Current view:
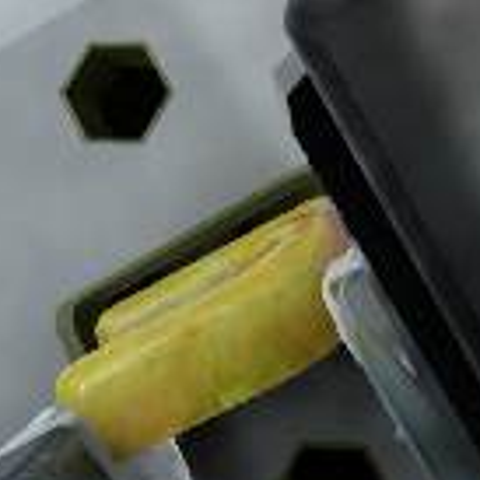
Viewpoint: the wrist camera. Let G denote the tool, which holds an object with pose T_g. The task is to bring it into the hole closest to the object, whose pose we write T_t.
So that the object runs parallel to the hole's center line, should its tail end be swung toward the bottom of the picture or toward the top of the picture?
up
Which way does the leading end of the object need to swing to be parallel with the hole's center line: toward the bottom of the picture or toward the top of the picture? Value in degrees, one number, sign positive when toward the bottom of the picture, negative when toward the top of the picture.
12.5
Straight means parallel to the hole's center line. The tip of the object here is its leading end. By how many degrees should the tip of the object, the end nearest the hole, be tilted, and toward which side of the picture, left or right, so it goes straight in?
2.5° to the right
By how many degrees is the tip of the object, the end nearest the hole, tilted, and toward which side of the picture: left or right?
2.5° to the left
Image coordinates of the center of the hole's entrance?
(218, 286)
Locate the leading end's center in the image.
(233, 284)
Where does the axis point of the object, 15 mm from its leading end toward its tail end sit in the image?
(213, 335)
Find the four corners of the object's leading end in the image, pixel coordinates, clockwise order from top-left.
(102, 308), (328, 187), (368, 259), (140, 378)
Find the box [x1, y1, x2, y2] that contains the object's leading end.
[102, 187, 368, 378]
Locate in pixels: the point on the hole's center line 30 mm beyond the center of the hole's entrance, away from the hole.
(143, 303)
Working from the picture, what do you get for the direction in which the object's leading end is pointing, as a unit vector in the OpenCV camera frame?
[0.13, -0.01, 0.99]
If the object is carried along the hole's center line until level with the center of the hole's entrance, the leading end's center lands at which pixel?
(235, 283)
